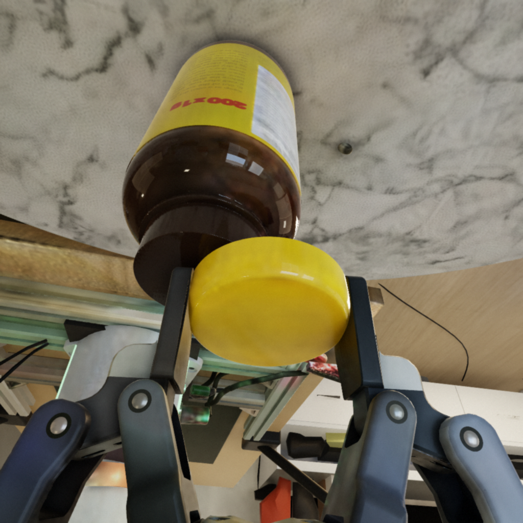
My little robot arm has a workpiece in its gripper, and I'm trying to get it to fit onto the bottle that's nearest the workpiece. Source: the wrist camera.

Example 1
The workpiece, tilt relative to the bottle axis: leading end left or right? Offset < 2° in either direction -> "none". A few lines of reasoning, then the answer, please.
Leading end at (268, 294)
10 mm back along its center line: (268, 317)
If it were straight, that would be at (267, 317)
The difference has a component of 0.3 px right
At about 2.89 px/mm, that's 0.3 / 2.89 = 0.1 mm
Its rear end leans asin(0.1 / 10) = 1° that way, so its leading end points left
Answer: none
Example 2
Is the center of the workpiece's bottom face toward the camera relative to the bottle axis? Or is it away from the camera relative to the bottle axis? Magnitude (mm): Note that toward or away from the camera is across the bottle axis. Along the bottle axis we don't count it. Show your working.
Leading end at (268, 294), bottle at (199, 280)
Gap along the axis ≈ 5.9 mm
Pushed straight on, it lands at (268, 281)
Its miss has a component of 5.9 px toward the camera
Scale that way ≈ 1.68 px/mm
Offset = 5.9 / 1.68 = 3.5 mm
Answer: 3.5 mm toward
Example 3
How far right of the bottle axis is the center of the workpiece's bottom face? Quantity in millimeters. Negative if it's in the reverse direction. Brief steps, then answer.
Leading end at (268, 294), bottle at (199, 280)
Gap along the axis ≈ 5.9 mm
Pushed straight on, it lands at (268, 281)
Its miss has a component of 68.8 px right
Scale that way ≈ 2.66 px/mm
Offset = 68.8 / 2.66 = 25.9 mm
Answer: 25.9
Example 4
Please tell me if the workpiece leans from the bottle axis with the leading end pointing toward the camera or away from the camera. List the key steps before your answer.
If it were straight, the workpiece would be seen about 53° from end-on
It's seen about 50° from end-on
Its rear end leans 53 - 50 = 3° toward the camera, so its leading end points away from the camera
Answer: away
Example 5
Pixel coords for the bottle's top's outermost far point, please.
(199, 316)
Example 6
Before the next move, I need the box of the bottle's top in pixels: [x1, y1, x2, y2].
[133, 231, 264, 316]
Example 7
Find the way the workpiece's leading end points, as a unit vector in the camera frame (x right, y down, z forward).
[0.02, -0.71, 0.71]
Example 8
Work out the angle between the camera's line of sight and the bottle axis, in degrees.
51
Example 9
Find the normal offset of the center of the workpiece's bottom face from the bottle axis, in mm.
26.1
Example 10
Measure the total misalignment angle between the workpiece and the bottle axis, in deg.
2
